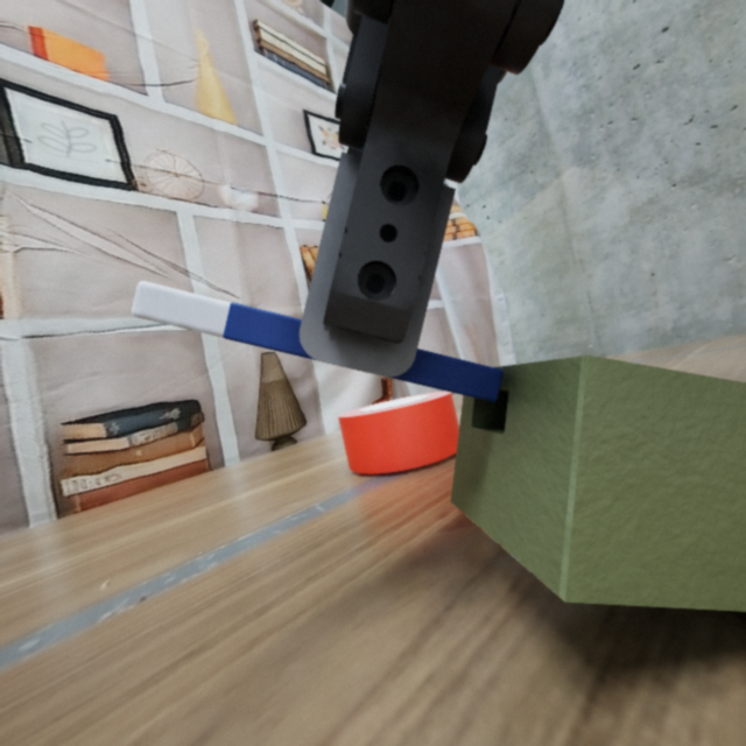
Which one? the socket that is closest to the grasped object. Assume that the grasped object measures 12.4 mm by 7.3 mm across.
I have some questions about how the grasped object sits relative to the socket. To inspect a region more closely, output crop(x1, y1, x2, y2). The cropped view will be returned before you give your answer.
crop(380, 300, 530, 450)
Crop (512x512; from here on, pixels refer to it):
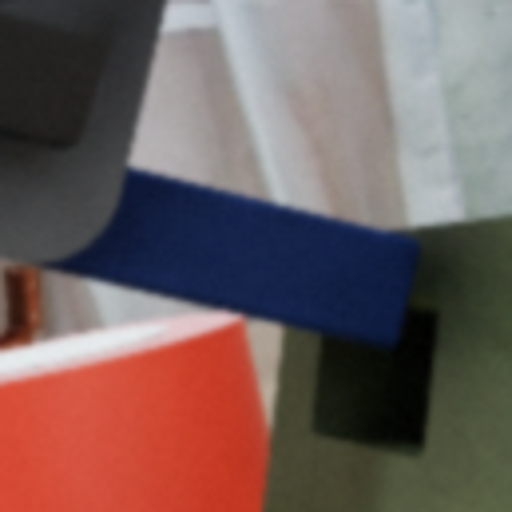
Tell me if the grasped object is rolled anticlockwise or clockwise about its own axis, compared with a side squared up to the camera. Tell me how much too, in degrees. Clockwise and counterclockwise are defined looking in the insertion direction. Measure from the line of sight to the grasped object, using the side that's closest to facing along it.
2 deg anticlockwise
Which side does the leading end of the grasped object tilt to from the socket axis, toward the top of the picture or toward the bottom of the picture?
Down
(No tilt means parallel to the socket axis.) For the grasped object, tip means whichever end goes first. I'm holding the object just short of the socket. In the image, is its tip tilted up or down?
Down
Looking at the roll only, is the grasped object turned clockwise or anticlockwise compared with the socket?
Clockwise
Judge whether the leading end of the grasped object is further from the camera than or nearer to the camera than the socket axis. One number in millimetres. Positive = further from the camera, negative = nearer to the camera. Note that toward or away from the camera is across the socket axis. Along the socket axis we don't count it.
0.3
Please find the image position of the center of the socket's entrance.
x=369, y=368
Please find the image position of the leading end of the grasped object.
x=367, y=289
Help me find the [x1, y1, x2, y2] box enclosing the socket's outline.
[310, 292, 441, 460]
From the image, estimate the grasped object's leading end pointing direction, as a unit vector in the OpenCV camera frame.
[0.96, 0.23, 0.13]
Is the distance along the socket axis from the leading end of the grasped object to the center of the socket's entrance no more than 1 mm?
Yes
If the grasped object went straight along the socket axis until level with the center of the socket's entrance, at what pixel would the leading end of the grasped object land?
x=378, y=291
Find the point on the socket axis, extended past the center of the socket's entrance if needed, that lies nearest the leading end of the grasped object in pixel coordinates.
x=358, y=367
